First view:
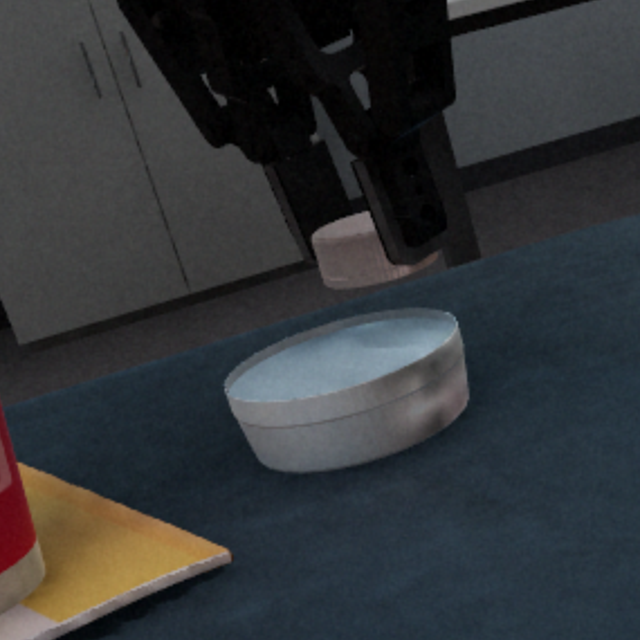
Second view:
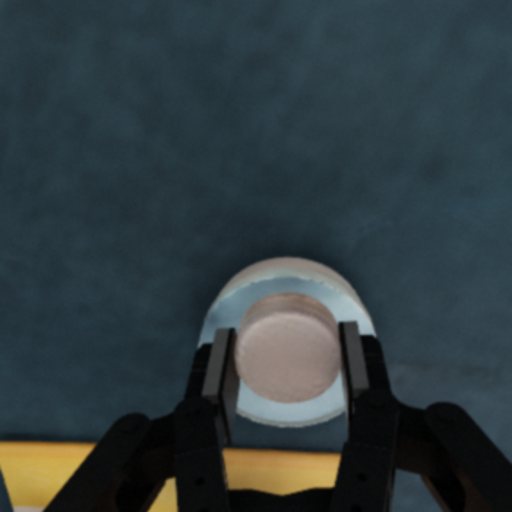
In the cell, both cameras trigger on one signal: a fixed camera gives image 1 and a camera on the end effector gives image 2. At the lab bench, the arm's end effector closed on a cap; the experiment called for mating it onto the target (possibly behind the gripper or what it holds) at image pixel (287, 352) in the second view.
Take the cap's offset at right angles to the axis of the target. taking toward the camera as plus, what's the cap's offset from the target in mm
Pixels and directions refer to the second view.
+23.3 mm
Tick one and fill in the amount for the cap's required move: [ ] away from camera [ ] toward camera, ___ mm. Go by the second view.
Away from camera, 23.3 mm
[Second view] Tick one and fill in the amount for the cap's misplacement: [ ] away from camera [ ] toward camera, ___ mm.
Toward camera, 23.3 mm
